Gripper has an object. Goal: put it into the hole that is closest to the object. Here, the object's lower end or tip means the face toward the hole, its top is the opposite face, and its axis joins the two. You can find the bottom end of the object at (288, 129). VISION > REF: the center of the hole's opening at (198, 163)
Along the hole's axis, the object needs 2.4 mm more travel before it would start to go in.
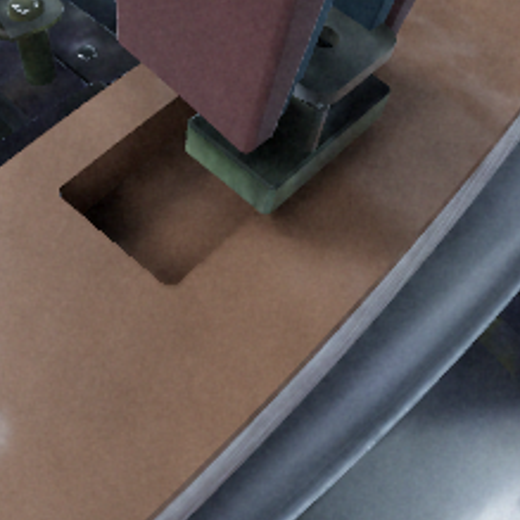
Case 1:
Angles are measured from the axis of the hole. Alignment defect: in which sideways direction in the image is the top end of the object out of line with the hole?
Right
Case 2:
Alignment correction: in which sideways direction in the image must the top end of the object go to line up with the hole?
Left
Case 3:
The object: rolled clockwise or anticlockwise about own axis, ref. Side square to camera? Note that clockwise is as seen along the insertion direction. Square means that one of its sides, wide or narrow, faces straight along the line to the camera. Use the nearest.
Clockwise
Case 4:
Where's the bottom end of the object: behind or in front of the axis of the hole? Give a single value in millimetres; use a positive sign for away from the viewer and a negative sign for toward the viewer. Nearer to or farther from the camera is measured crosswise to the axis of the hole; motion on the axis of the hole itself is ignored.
5.1
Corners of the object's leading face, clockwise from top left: (182, 148), (305, 57), (383, 114), (265, 217)
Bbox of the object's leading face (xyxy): [182, 57, 383, 217]
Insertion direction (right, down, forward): [0.08, 0.45, 0.89]
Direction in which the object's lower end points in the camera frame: [0.04, 0.43, 0.90]
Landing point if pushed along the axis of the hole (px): (286, 142)
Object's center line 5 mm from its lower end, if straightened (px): (293, 100)
